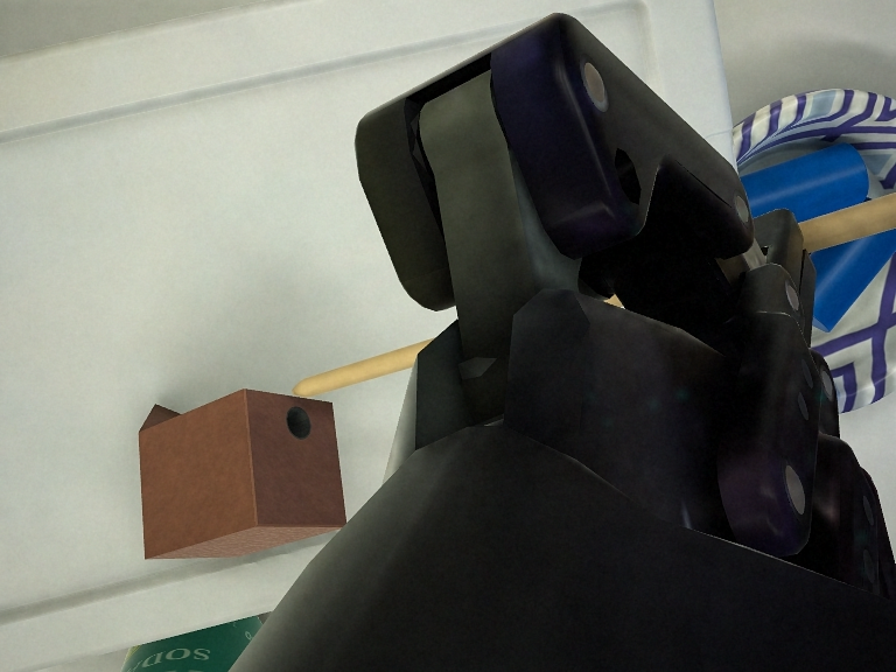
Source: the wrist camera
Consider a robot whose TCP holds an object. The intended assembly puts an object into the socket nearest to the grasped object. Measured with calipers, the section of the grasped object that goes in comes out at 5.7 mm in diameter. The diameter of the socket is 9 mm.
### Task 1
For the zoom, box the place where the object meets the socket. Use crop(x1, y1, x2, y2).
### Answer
crop(220, 340, 350, 470)
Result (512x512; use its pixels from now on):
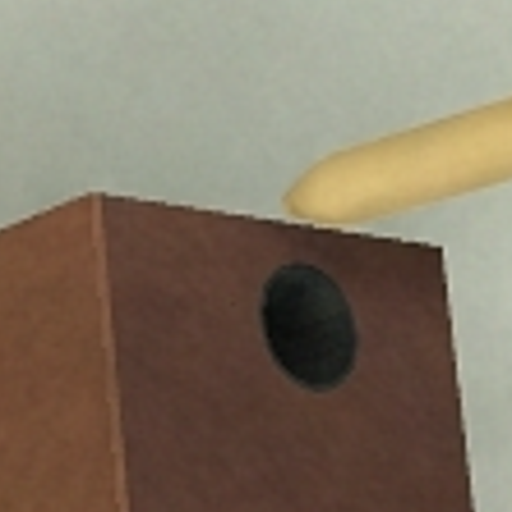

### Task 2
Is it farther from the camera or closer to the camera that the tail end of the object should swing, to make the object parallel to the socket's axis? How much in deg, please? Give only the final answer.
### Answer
farther, 4°

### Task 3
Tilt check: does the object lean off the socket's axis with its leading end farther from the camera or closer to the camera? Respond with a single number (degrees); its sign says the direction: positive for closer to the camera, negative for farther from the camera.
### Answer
-4

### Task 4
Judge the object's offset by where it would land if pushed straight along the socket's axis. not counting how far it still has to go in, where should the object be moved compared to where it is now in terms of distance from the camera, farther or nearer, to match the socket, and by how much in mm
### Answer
farther, 3.3 mm

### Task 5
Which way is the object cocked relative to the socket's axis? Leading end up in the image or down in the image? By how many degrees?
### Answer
up, 4°

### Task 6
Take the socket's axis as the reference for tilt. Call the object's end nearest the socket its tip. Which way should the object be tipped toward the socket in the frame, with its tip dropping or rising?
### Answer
dropping

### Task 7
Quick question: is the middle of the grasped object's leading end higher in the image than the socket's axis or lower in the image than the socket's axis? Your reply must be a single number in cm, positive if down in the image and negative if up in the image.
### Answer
-0.89
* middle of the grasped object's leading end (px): (292, 204)
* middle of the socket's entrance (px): (309, 326)
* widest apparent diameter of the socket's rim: 121 px
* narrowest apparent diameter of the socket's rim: 84 px
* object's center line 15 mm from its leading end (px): (434, 161)
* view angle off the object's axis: 43°
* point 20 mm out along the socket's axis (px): (505, 255)
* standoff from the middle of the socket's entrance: 0.58 cm
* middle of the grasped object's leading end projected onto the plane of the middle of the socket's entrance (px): (237, 226)
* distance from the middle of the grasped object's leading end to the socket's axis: 0.95 cm
